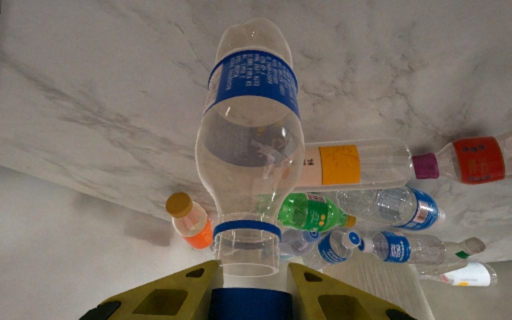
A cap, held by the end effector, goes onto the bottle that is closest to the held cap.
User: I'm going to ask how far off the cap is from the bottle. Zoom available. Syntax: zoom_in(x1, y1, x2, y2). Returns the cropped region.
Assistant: zoom_in(160, 170, 310, 320)
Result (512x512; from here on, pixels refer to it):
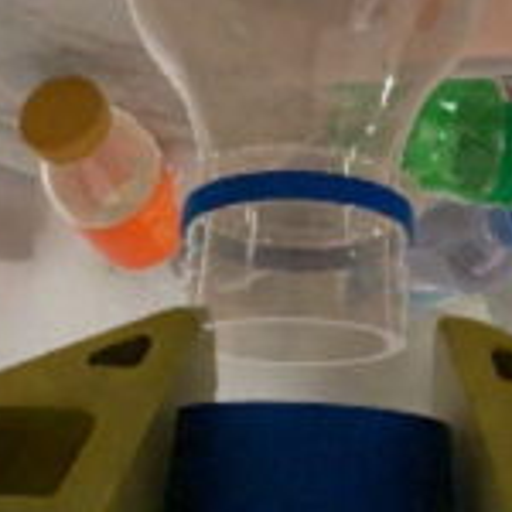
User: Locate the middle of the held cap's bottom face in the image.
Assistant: (308, 423)
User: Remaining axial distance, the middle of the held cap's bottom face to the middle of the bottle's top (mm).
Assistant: 7.8 mm
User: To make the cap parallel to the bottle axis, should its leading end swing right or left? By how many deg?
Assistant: left, 1°
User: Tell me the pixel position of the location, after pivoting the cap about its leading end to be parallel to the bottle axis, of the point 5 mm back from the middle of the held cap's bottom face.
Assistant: (305, 484)
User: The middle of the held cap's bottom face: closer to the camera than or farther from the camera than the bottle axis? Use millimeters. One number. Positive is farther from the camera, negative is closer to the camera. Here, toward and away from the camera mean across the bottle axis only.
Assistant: -5.0
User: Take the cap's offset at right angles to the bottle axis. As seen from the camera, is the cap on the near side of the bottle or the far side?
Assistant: near
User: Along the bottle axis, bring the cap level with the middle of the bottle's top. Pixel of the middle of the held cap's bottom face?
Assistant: (311, 337)
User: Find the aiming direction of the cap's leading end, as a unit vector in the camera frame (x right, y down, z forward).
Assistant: [0.04, -0.79, 0.61]
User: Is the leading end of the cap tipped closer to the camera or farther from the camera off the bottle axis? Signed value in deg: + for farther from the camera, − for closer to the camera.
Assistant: 0
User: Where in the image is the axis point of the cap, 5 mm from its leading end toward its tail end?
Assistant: (305, 484)
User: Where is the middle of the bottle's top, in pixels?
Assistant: (293, 345)
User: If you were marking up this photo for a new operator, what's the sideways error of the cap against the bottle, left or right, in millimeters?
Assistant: Right, 1.9 mm
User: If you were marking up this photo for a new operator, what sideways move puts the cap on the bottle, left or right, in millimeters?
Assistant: Left, 1.9 mm
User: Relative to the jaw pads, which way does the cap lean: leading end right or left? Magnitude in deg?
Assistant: right, 1°
